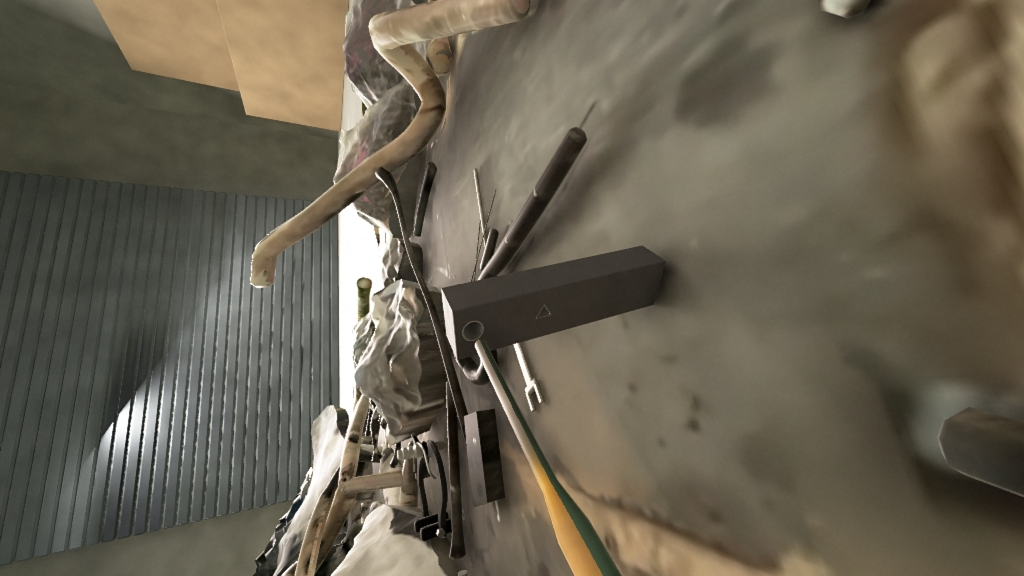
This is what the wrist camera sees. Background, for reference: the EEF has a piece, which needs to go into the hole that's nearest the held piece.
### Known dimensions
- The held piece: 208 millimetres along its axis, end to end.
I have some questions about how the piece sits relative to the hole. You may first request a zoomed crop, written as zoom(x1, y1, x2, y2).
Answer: zoom(400, 270, 510, 380)
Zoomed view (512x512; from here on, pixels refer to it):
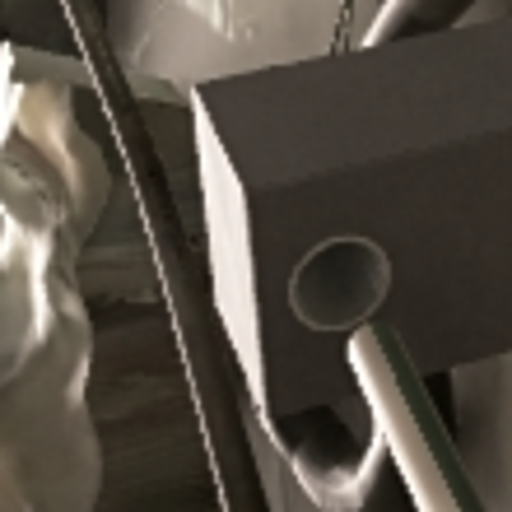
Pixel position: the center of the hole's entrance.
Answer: (340,284)
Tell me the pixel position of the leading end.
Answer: (371,341)
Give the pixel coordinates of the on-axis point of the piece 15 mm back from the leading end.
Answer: (443,478)
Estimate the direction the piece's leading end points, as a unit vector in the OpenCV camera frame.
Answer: [-0.40, -0.51, 0.76]
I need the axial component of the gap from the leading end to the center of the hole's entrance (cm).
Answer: 1.20 cm
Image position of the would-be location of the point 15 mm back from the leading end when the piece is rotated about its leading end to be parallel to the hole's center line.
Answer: (442,479)
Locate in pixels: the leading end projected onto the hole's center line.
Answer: (388,378)
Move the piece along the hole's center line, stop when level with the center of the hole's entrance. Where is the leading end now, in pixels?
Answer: (323,247)
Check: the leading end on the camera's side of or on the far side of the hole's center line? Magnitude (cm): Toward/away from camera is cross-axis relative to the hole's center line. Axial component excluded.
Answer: Camera's side, 0.44 cm
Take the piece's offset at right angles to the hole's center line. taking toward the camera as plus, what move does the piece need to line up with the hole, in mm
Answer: -4.4 mm
